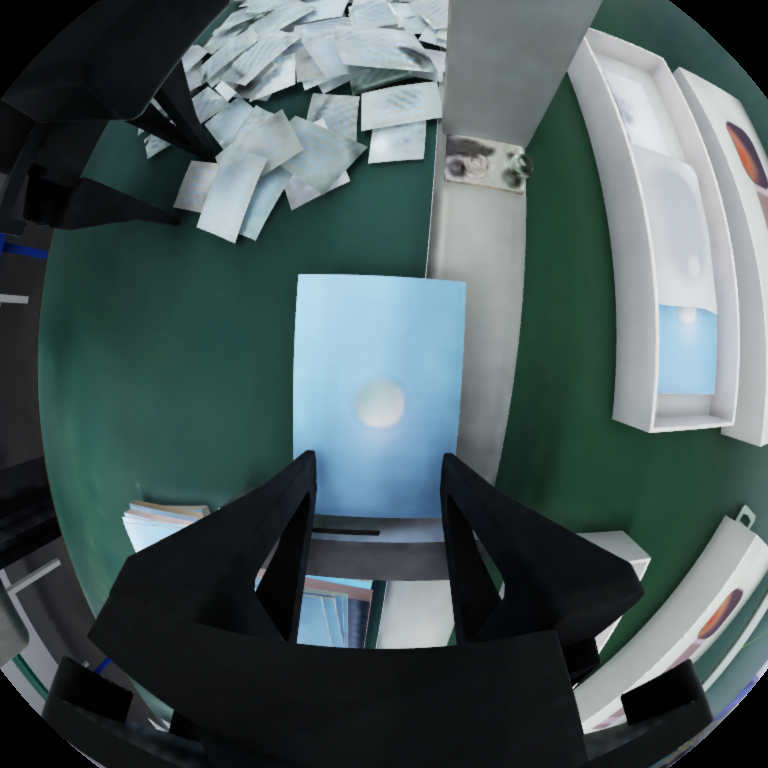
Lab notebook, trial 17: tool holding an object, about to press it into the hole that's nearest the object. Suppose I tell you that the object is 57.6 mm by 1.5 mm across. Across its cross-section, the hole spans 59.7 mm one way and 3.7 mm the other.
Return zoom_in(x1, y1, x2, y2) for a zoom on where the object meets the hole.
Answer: zoom_in(140, 230, 600, 690)
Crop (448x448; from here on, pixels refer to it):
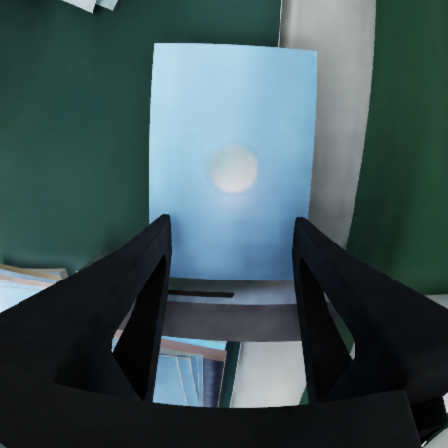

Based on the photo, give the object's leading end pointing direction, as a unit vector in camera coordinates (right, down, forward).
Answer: [-0.05, 0.99, 0.10]

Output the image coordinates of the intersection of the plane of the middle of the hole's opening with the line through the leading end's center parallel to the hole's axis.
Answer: [226, 288]

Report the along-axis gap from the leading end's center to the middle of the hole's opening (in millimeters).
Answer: 3.9

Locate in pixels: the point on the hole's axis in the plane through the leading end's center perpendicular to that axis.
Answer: [155, 282]

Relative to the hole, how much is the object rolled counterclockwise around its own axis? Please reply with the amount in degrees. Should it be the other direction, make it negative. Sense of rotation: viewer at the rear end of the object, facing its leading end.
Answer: 7

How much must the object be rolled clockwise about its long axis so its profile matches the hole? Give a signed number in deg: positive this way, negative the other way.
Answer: 7

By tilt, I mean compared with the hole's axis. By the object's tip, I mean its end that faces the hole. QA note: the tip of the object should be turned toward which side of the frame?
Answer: Right

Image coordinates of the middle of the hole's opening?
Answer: [156, 291]

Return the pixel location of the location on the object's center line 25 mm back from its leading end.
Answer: [228, 218]

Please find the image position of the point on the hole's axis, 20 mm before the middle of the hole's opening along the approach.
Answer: [150, 244]

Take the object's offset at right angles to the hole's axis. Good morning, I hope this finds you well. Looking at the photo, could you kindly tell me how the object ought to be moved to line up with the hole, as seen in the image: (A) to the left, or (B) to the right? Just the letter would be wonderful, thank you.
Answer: A

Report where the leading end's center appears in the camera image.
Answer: [225, 279]

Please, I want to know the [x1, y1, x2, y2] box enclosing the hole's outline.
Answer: [88, 281, 234, 297]

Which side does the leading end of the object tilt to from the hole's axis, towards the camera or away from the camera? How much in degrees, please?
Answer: 1° away

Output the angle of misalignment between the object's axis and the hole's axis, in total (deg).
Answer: 5
